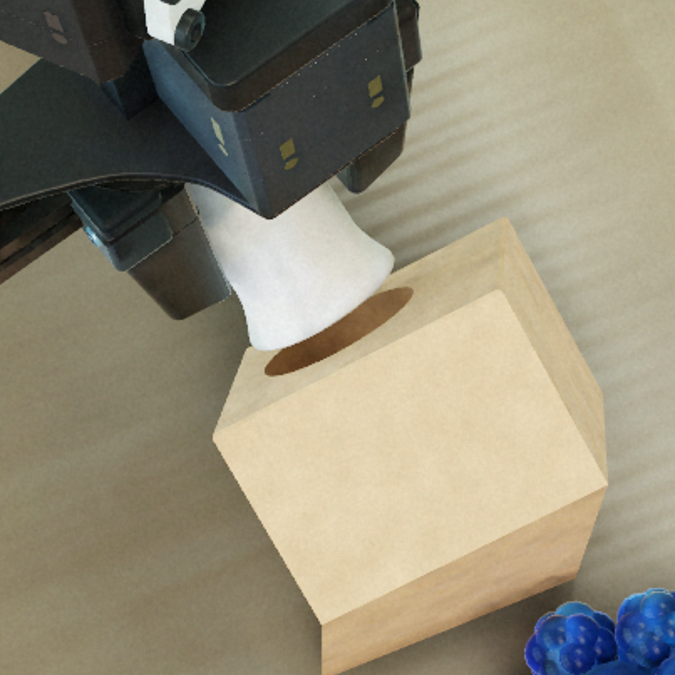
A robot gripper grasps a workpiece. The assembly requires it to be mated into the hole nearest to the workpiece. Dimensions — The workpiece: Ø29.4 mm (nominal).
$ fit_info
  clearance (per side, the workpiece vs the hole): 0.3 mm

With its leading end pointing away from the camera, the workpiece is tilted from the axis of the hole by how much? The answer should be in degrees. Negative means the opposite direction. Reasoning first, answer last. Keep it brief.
If it were straight, the workpiece would be seen about 79° from end-on
It's seen about 74° from end-on
Its back end leans 79 - 74 = 5° closer to the camera, so its leading end points farther from the camera
So: 5
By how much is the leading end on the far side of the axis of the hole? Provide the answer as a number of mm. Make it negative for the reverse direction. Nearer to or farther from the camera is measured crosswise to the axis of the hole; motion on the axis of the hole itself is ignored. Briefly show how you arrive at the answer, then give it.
Leading end at [324, 302], hole at [338, 331]
Gap along the axis ≈ 5.4 mm
Pushed straight in, it lands at [339, 328]
Its miss has a component of 2.3 px farther from the camera
Scale that way ≈ 1.16 px/mm
Offset = 2.3 / 1.16 = 2.0 mm
So: 2.0
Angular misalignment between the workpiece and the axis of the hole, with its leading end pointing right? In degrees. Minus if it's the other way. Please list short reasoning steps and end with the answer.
Leading end at [324, 302]
10 mm back along its center line: [294, 256]
If it were straight, that would be at [296, 253]
The difference has a component of 3.3 px left
At about 5.7 px/mm, that's 3.3 / 5.7 = 0.6 mm
Its back end leans asin(0.6 / 10) = 3° that way, so its leading end points right
So: 3
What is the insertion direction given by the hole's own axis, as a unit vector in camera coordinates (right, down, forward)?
[0.48, 0.85, 0.24]
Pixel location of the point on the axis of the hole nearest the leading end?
[323, 305]
